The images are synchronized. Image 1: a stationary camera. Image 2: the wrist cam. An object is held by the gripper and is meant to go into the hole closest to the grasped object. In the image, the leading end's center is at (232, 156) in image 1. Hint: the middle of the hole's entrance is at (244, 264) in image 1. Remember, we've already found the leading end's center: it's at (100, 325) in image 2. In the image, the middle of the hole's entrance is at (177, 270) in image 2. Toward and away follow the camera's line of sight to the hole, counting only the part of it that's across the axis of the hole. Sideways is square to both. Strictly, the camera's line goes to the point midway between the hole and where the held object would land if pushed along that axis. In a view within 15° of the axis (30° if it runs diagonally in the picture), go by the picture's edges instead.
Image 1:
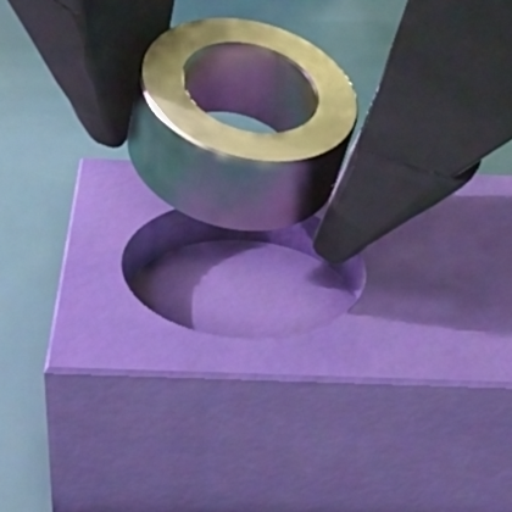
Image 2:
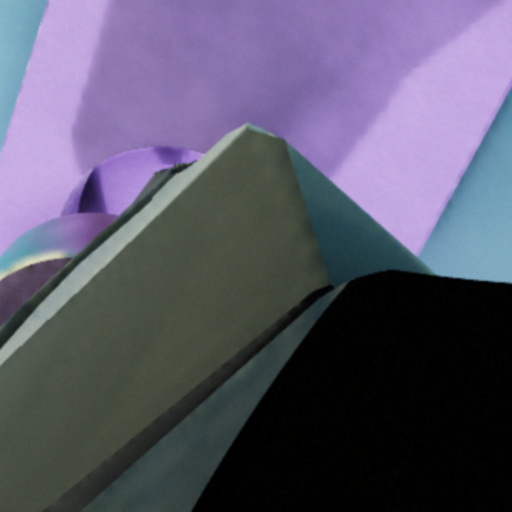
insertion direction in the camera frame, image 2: [0.40, -0.30, 0.87]
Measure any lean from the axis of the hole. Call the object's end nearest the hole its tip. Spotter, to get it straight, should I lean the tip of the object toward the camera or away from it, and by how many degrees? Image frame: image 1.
Toward the camera, 11°
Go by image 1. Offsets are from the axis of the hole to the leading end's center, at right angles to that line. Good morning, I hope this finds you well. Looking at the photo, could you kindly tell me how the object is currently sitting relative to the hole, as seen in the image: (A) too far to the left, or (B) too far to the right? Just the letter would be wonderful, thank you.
A
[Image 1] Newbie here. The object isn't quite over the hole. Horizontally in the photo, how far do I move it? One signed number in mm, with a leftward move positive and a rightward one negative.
-2.1 mm
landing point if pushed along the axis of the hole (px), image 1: (228, 246)
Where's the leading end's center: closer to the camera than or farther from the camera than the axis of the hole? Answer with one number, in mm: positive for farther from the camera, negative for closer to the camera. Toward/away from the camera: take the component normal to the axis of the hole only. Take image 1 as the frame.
3.7
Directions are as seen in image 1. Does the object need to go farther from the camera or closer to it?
Closer to the camera, by 3.7 mm.
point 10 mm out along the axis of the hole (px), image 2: (147, 316)
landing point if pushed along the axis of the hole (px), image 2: (141, 268)
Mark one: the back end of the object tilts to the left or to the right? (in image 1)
right
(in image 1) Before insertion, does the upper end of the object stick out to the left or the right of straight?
right
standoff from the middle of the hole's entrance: 12.6 mm
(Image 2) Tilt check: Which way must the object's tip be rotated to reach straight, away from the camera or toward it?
The tip must be rotated 11° toward the camera.
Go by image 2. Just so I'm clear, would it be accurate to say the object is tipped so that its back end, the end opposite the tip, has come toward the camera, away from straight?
Yes
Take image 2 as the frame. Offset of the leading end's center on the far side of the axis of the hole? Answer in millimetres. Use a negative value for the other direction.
2.6
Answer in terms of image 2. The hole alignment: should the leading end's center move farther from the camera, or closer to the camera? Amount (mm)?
2.6 mm closer
